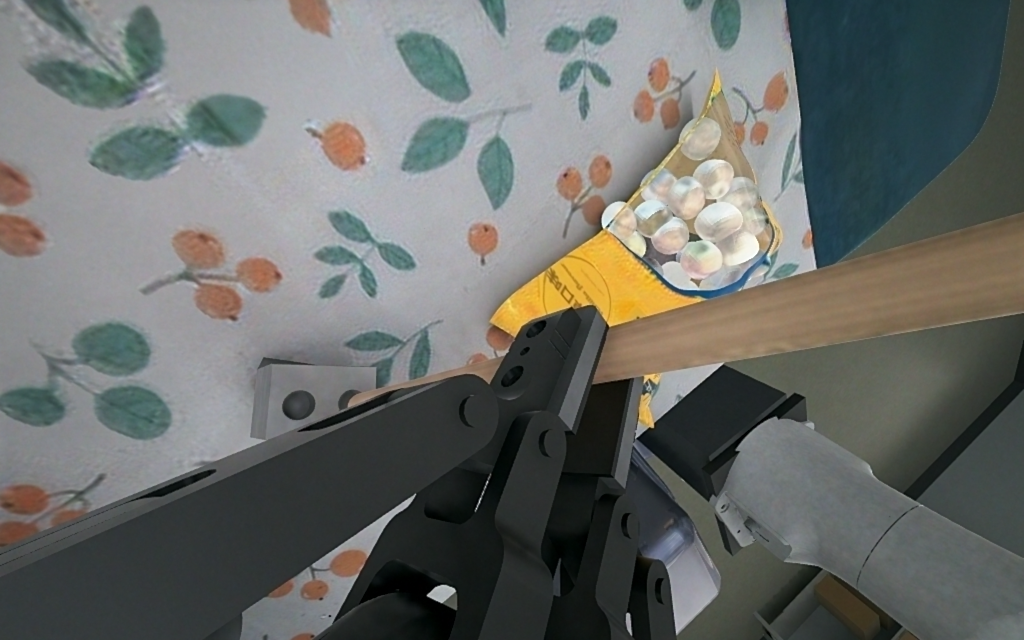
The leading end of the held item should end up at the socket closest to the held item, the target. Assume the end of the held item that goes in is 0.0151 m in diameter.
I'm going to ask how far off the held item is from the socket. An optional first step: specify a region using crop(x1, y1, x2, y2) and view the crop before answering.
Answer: crop(300, 360, 400, 460)
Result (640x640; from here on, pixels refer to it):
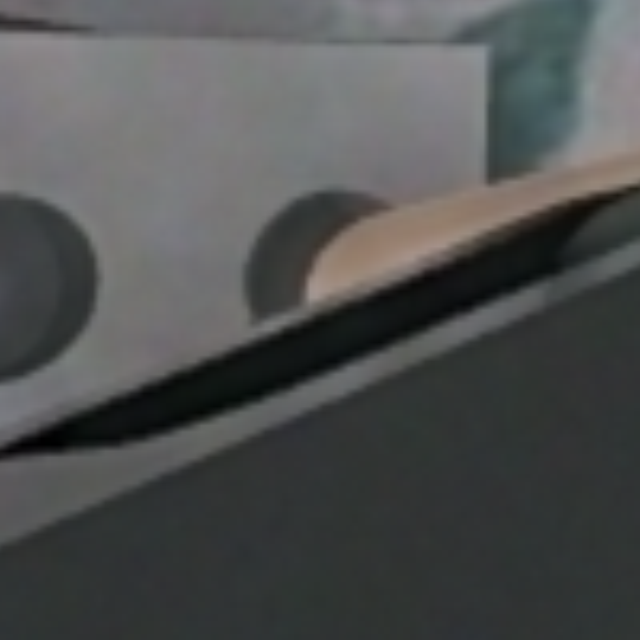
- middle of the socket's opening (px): (334,275)
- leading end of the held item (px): (388,301)
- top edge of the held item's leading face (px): (388,212)
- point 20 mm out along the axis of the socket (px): (429,269)
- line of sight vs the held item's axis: 25°
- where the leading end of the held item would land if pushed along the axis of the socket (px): (318,304)
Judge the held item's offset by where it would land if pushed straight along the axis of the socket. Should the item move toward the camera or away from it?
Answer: away
